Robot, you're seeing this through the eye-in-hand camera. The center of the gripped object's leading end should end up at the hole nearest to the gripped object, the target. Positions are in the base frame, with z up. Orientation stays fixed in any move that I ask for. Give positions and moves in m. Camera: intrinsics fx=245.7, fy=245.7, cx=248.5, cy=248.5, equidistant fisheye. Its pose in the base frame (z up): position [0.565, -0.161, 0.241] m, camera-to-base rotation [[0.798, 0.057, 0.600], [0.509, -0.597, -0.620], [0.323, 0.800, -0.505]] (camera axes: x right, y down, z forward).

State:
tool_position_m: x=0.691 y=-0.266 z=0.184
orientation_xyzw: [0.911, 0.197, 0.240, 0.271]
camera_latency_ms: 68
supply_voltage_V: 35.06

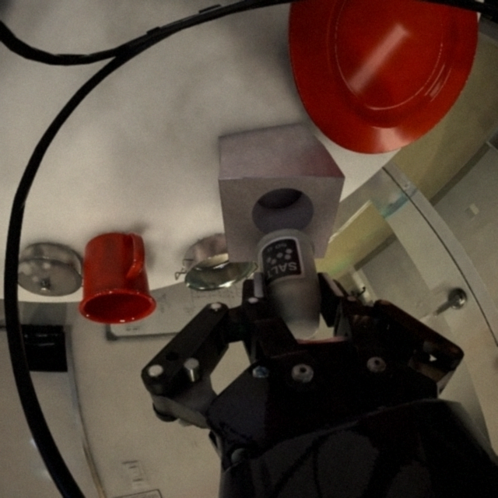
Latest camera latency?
68 ms
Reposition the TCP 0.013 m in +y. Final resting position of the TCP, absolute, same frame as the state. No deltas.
x=0.691 y=-0.253 z=0.184
